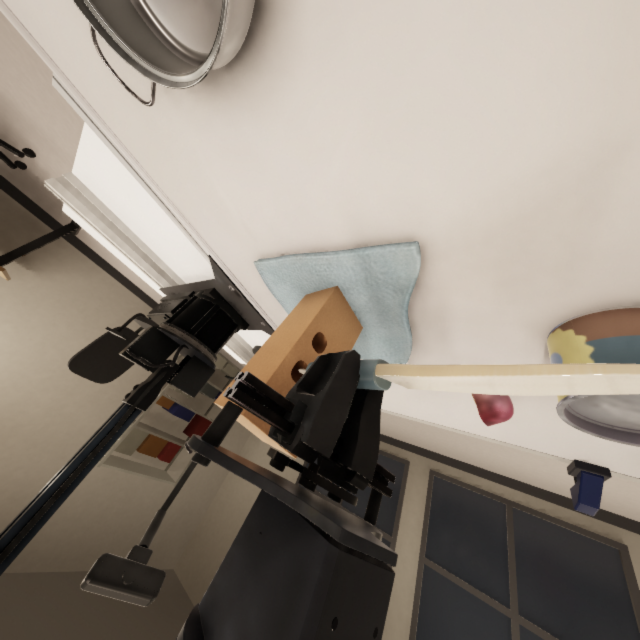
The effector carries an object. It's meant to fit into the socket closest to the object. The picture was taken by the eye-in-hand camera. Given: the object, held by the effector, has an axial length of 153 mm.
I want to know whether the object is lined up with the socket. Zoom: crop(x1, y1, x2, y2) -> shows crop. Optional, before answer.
crop(250, 340, 350, 440)
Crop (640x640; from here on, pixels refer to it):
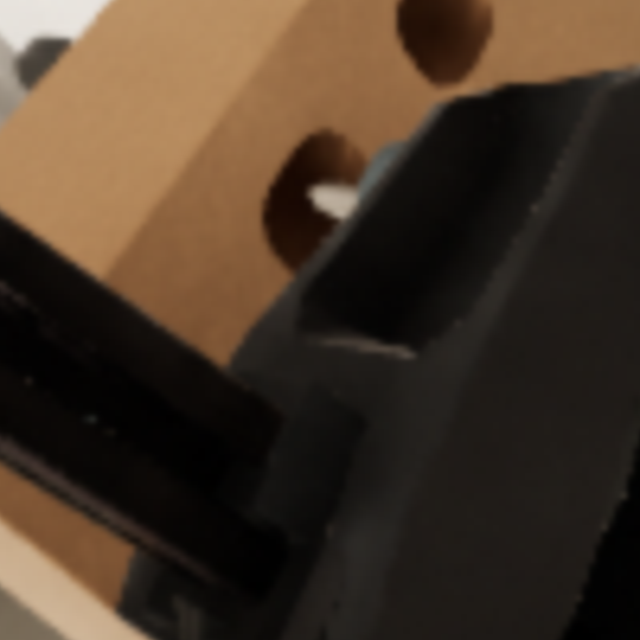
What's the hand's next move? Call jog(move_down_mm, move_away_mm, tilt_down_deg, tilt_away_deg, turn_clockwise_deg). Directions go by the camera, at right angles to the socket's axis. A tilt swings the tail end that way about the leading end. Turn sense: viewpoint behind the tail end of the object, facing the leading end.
jog(0.1, -0.1, 3, 9, 0)
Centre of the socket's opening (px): (324, 207)
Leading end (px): (337, 208)
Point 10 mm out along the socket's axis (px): (384, 213)
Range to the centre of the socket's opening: 16.1 cm
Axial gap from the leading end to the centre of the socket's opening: 2 mm
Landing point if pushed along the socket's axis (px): (325, 207)
